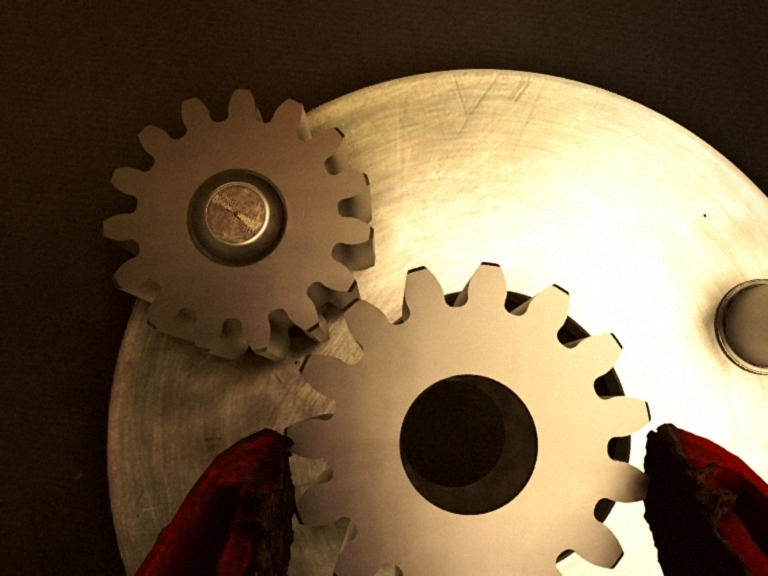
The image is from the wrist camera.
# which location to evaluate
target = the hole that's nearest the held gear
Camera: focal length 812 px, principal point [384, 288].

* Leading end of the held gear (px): [452, 433]
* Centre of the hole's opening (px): [487, 430]
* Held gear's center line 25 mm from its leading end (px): [468, 443]
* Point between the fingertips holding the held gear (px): [464, 478]
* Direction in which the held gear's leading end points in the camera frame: [0.01, 0.13, 0.99]
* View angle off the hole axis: 7 degrees
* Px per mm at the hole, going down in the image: 5.6
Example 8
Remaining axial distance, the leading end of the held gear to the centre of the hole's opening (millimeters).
Unclear from nearly end-on: roughly 15 to 31 mm. A look from the side would settle it.
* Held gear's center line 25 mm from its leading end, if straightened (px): [470, 441]
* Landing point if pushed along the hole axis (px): [439, 427]
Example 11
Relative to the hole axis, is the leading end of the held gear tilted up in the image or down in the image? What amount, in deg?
Up, 1 degree
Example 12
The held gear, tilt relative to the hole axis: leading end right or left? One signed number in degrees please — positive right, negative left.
0
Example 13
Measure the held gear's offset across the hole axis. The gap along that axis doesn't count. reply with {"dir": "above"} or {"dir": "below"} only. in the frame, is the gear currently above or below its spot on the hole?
{"dir": "above"}
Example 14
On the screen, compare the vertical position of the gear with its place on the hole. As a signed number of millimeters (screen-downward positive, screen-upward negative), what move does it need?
+0.6 mm
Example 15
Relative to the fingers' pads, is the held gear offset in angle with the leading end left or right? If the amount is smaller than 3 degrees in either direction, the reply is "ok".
ok
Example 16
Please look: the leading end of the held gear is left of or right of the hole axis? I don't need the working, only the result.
Left
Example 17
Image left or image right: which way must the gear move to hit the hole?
Image right
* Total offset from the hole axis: 8.7 mm
